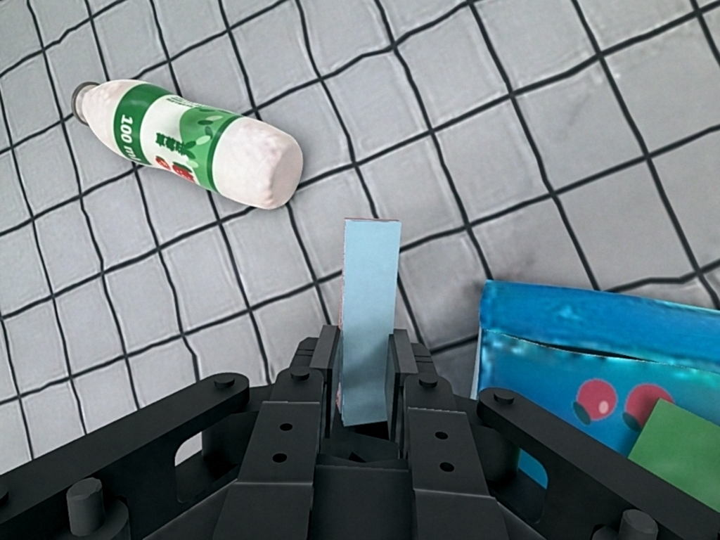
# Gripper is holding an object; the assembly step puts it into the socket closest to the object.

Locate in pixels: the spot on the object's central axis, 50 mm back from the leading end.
(369, 292)

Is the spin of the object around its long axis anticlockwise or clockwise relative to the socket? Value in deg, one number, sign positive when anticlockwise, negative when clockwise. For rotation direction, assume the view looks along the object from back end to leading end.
30

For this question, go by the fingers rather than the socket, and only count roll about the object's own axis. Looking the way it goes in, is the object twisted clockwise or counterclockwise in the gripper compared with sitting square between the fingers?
It's twisted counterclockwise in the gripper.

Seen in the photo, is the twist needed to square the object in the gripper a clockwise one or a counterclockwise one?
It's a clockwise twist.

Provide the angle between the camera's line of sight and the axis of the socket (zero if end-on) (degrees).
58 deg

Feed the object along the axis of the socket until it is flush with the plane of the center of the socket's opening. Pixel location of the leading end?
(360, 417)

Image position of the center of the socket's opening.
(377, 424)

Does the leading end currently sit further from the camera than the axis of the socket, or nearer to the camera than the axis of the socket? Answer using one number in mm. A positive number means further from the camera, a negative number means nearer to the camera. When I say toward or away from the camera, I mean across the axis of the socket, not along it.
3.6

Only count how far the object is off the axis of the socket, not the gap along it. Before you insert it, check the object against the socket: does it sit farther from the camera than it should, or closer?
Farther

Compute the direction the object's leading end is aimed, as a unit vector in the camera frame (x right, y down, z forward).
[-0.05, 0.91, 0.41]

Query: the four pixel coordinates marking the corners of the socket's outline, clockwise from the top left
(358, 408), (406, 418), (398, 442), (345, 430)

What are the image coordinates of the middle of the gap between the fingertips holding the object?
(363, 360)

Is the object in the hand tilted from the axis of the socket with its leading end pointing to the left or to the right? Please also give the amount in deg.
0 deg

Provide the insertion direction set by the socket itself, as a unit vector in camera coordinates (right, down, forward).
[-0.07, 0.97, 0.22]

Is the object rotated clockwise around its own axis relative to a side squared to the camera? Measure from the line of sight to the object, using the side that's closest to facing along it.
No

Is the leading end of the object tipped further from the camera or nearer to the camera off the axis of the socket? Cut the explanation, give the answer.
Further
